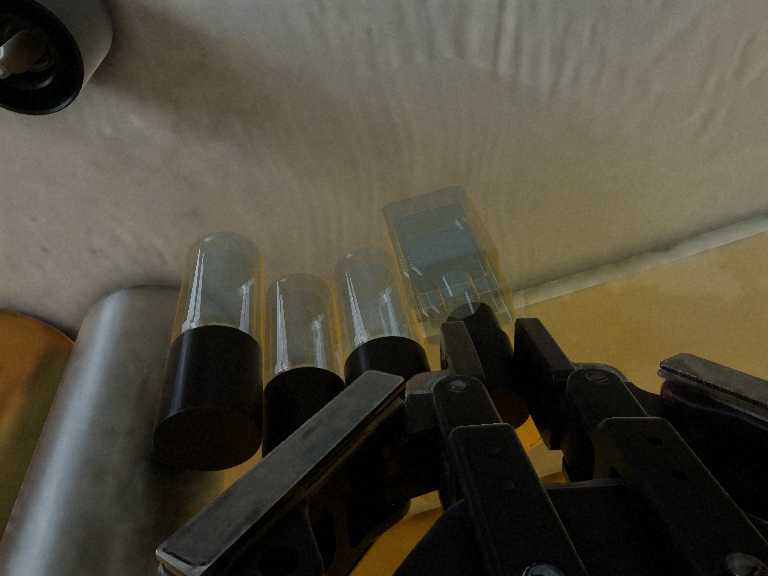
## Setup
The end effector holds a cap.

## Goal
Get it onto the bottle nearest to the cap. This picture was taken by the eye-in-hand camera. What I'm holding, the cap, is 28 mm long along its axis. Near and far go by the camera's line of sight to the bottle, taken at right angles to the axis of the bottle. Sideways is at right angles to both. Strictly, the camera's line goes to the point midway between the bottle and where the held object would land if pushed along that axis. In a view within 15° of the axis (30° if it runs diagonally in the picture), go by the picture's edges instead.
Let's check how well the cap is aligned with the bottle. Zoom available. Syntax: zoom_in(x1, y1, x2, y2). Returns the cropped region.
zoom_in(370, 270, 550, 450)
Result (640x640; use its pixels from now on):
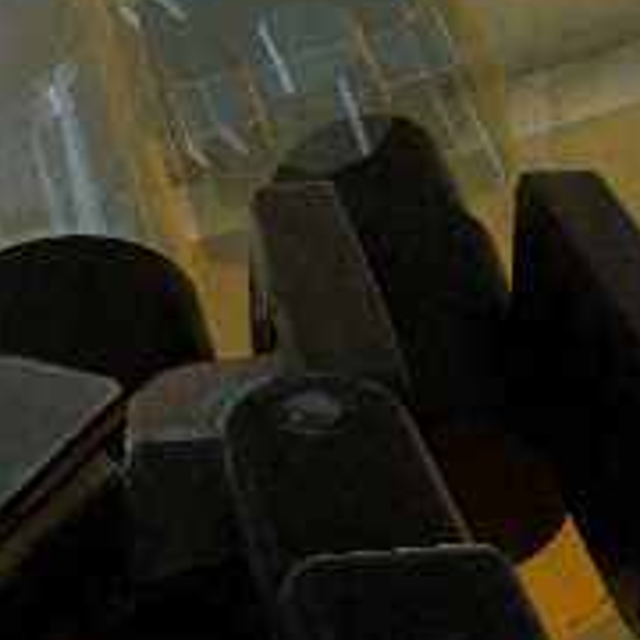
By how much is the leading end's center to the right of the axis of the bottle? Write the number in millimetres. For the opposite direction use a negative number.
0.2
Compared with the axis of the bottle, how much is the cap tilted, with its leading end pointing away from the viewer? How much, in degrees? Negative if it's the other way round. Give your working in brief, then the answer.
Leading end at (394, 277)
20 mm back along its center line: (437, 444)
If it were straight, that would be at (463, 447)
The difference has a component of 9.9 px toward the viewer
At about 7.3 px/mm, that's 9.9 / 7.3 = 1.4 mm
Its back end leans asin(1.4 / 20) = 4° that way, so its leading end points away from the viewer
Answer: 4
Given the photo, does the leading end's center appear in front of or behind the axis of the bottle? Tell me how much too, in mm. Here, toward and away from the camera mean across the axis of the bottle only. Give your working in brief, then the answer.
Leading end at (394, 277), bottle at (330, 124)
Gap along the axis ≈ 18.5 mm
Pushed straight on, it lands at (340, 144)
Its miss has a component of 22.2 px away from the viewer
Scale that way ≈ 7.31 px/mm
Offset = 22.2 / 7.31 = 3.0 mm
Answer: Behind, 3.0 mm
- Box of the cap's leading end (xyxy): [289, 198, 499, 351]
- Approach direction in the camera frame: [-0.16, -0.63, 0.76]
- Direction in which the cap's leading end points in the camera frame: [-0.04, -0.61, 0.79]
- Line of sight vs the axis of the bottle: 44°
